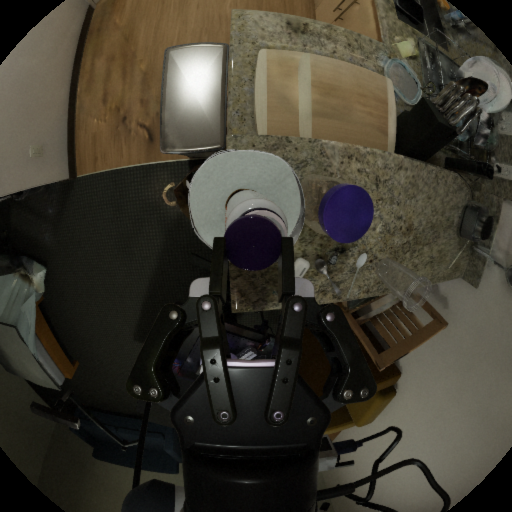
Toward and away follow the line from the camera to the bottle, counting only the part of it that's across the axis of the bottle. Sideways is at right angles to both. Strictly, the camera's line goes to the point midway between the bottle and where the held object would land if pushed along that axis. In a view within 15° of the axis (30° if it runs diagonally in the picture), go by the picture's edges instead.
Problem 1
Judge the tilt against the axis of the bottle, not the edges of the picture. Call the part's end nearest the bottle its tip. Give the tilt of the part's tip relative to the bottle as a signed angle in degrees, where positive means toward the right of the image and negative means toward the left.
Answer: +8°
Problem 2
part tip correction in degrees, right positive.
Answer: -8
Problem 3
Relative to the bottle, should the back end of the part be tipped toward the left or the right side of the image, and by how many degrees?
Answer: Toward the right side, 8 degrees
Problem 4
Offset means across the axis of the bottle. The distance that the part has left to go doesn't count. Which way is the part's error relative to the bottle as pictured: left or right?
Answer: Left
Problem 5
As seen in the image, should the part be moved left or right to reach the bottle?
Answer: Right
